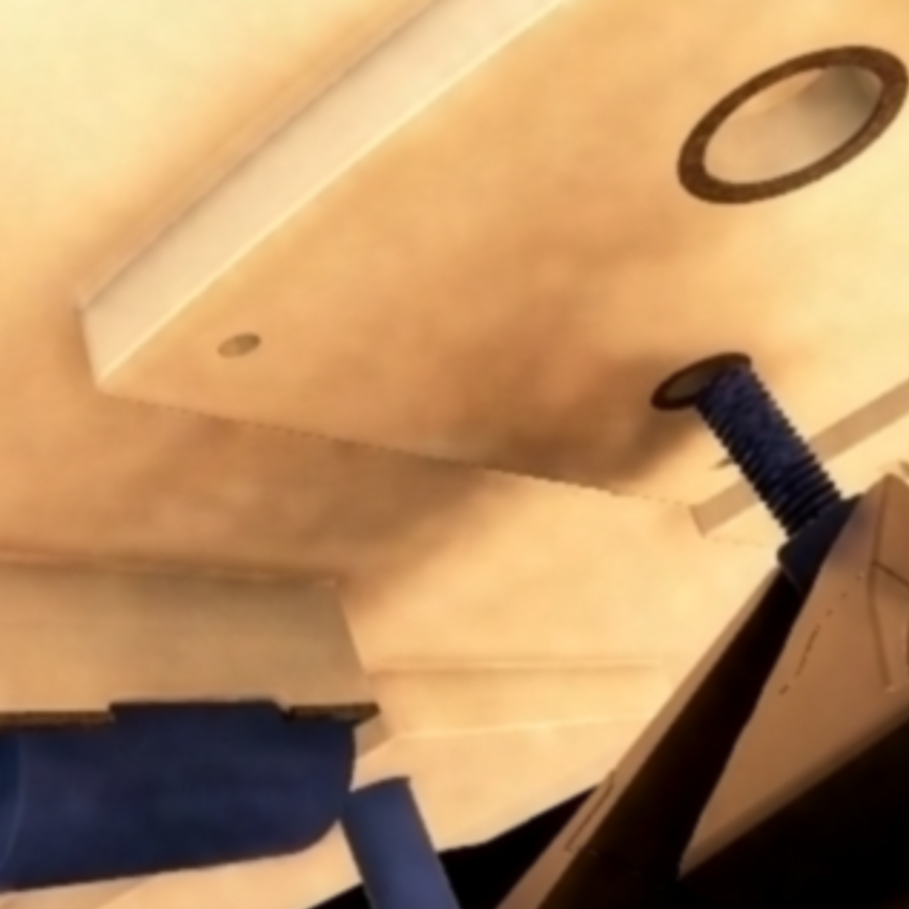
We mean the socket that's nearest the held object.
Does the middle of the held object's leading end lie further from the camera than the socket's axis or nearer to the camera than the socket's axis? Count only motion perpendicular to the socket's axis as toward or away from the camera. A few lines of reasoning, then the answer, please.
Leading end at (720, 383), socket at (701, 382)
Gap along the axis ≈ 1.8 mm
Pushed straight in, it lands at (714, 369)
Its miss has a component of 6.2 px nearer to the camera
Scale that way ≈ 3.16 px/mm
Offset = 6.2 / 3.16 = 2.0 mm
Final answer: Nearer

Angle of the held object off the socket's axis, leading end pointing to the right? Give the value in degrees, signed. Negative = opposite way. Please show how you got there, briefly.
Leading end at (720, 383)
20 mm back along its center line: (820, 525)
If it were straight, that would be at (791, 537)
The difference has a component of 30.9 px to the right
At about 9.0 px/mm, that's 30.9 / 9.0 = 3.4 mm
Its tail end leans asin(3.4 / 20) = 10° that way, so its leading end points to the left
Final answer: -10

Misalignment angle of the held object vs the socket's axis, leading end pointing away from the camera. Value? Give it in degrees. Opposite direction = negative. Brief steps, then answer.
If it were straight, the held object would be seen about 69° from end-on
It's seen about 75° from end-on
Its tail end leans 75 - 69 = 6° further from the camera, so its leading end points nearer to the camera
Final answer: -6

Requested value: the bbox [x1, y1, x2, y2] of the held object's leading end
[690, 361, 750, 404]

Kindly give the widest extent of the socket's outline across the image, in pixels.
76

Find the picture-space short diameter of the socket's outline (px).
28

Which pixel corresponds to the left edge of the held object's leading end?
(690, 403)

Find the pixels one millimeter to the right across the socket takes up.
8.6

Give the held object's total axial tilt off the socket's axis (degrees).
12
